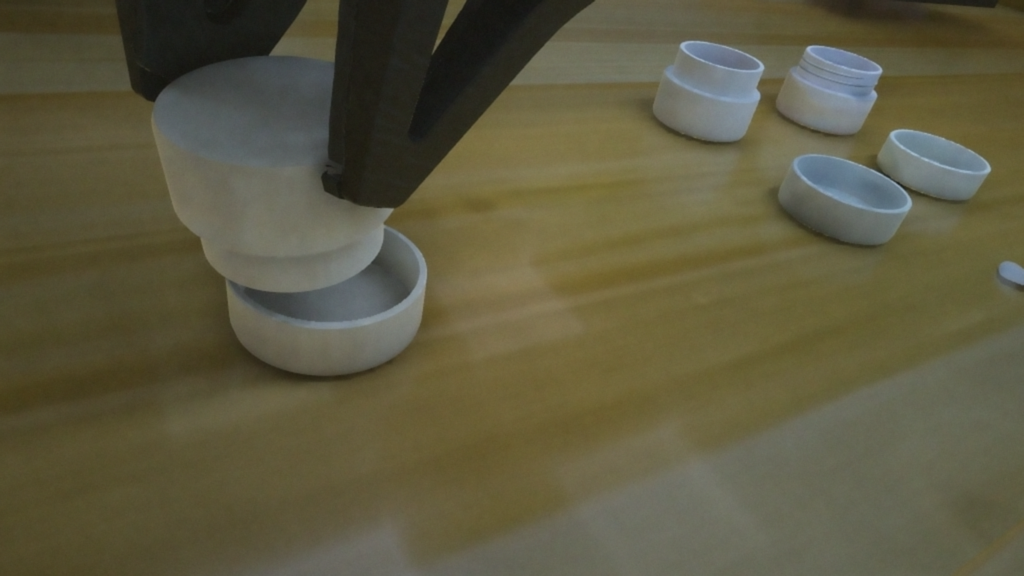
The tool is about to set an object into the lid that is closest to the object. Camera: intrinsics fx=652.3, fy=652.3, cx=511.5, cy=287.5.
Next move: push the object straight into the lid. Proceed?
Not yet. Swing the object's upper end 4.0° right and 4.6° away from the camera, pivoting on its bottom. Move the object 6 mm right and 2 mm towards the camera. Then slide it straight in.
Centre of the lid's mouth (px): (330, 263)
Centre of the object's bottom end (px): (296, 233)
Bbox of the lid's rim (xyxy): [234, 216, 420, 322]
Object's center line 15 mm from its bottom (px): (286, 156)
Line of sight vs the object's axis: 52.1°
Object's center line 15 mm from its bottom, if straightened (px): (294, 152)
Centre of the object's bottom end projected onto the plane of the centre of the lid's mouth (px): (296, 258)
